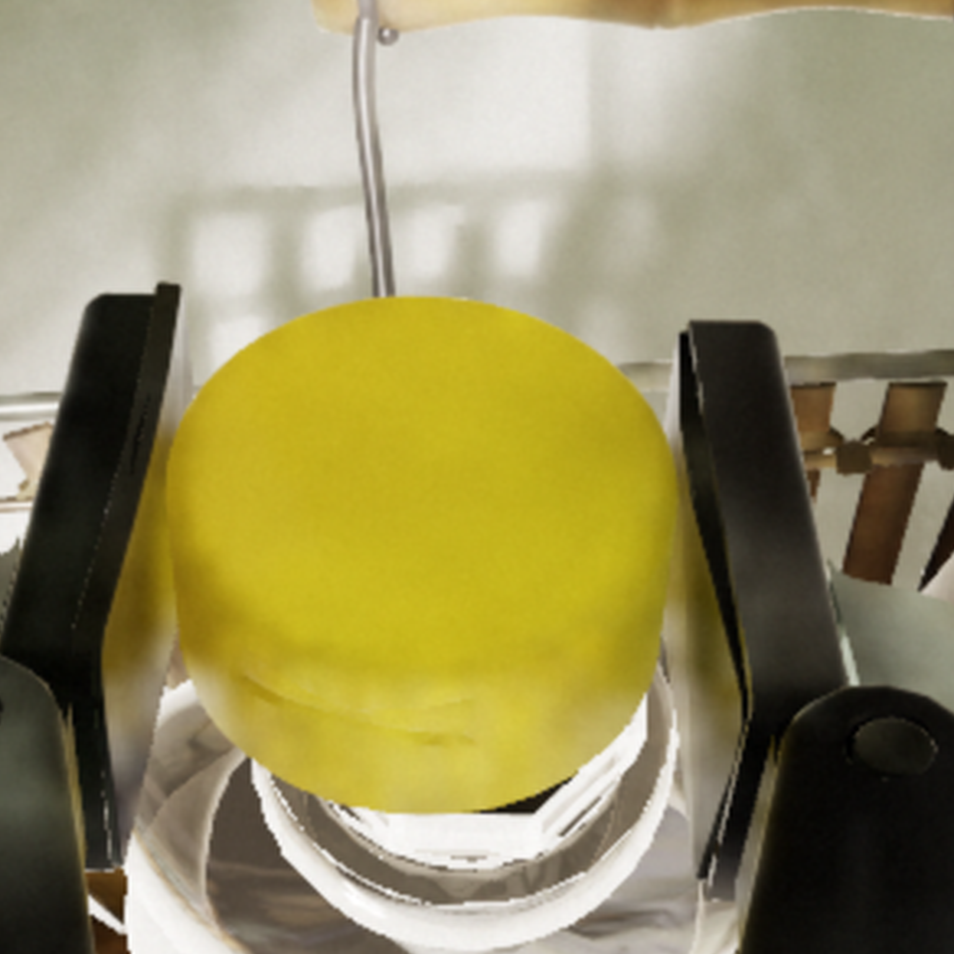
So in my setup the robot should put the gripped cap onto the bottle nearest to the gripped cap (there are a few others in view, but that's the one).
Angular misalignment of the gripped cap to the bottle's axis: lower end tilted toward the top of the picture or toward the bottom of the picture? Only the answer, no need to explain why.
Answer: Down
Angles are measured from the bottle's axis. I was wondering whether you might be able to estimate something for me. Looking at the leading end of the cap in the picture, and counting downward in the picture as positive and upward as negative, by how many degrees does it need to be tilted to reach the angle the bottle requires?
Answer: -25°
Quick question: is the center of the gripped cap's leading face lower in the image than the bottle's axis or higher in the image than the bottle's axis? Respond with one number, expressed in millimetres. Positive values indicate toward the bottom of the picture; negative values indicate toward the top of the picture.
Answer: -0.2
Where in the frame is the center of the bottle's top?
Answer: [469, 655]
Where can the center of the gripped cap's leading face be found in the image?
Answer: [418, 617]
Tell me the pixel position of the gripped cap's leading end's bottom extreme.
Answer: [422, 819]
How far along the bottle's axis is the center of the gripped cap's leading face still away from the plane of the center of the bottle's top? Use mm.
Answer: Unclear from nearly end-on: probably 9 to 27 mm. A look from the side would help.
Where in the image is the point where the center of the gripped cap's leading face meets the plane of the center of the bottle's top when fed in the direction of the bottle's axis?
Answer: [417, 653]
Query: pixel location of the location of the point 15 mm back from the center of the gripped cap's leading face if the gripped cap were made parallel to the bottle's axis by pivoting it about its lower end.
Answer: [420, 561]
